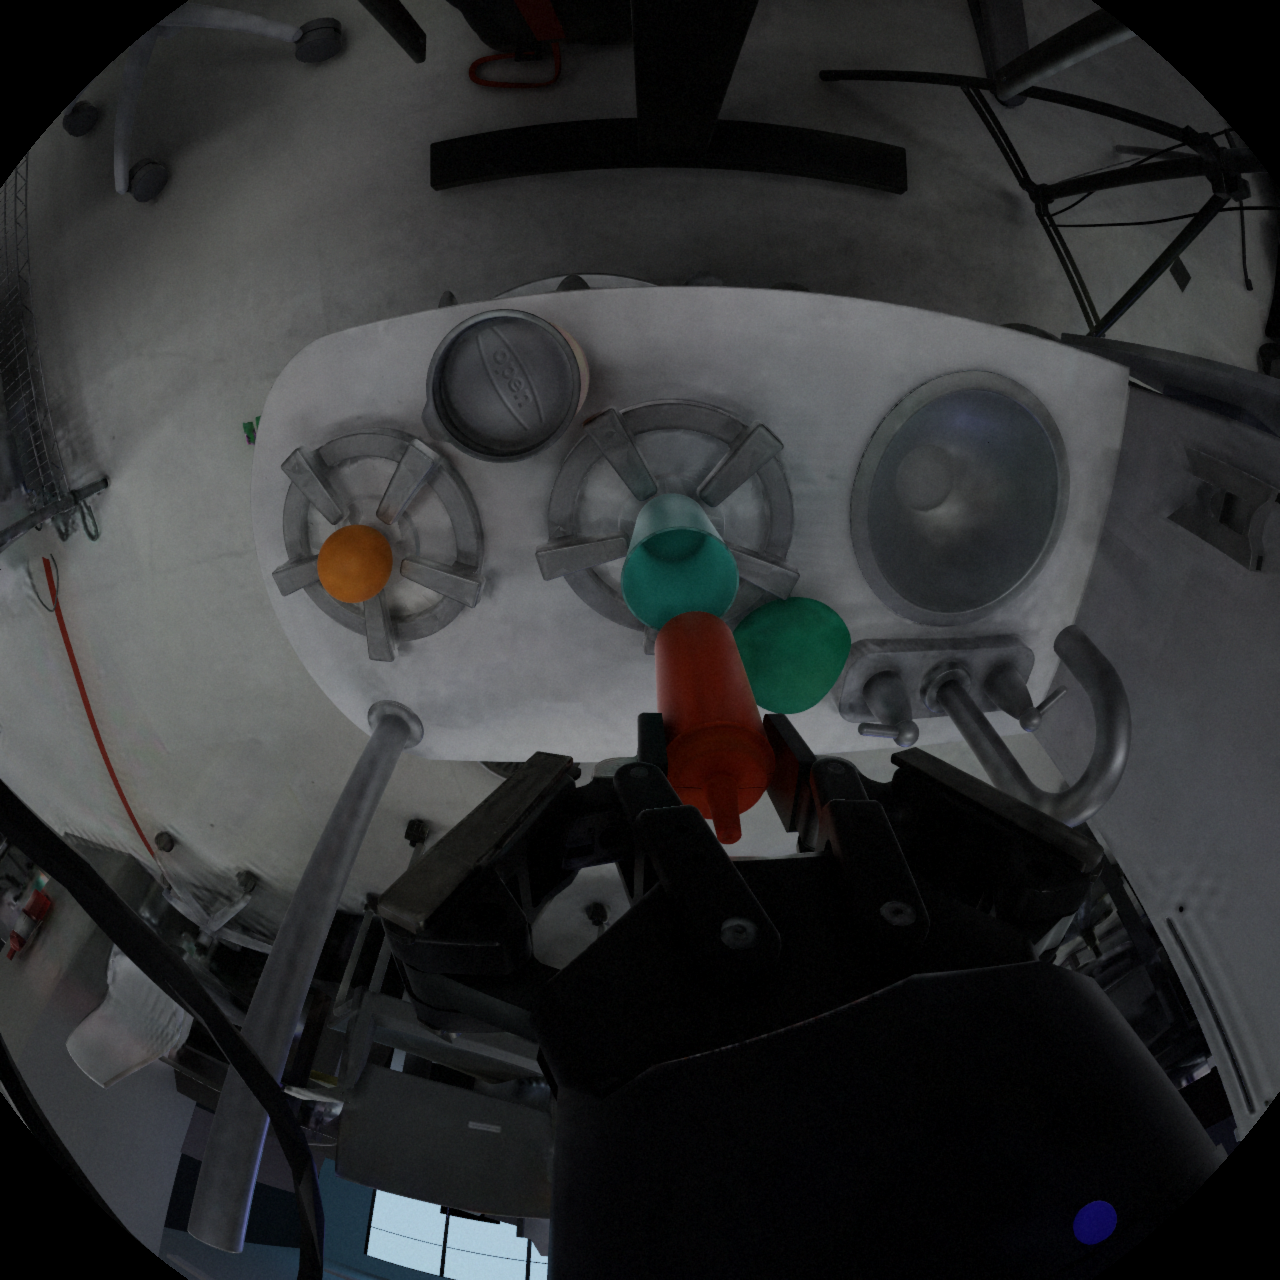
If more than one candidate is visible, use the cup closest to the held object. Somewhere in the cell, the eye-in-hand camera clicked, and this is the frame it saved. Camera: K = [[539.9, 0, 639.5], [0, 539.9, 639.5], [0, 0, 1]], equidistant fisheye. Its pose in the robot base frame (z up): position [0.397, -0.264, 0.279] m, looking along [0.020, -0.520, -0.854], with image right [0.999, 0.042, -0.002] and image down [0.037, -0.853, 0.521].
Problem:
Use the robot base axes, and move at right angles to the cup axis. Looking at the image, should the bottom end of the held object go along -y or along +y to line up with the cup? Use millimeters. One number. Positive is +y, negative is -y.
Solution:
29.3
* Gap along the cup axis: 2.4 mm
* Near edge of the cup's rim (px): (671,530)
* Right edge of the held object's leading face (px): (734,641)
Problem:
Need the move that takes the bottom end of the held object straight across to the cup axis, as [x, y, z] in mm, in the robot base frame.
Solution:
[-8.4, 29.3, 0.0]
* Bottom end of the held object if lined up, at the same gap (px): (680,585)
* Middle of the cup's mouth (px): (680,583)
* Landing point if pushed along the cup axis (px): (694,644)
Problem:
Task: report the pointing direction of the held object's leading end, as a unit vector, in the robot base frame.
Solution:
[0.01, -0.12, -0.99]
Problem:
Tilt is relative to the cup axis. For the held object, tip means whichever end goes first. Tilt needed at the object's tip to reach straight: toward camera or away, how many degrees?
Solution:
Toward, 7°
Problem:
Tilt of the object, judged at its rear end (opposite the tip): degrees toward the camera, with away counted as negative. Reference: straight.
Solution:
7°
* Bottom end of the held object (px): (694,647)
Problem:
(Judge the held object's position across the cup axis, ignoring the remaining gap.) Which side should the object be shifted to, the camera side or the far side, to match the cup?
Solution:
The camera side, 30.4 mm.
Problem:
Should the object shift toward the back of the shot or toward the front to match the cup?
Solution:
Toward the front
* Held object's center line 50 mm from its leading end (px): (706,709)
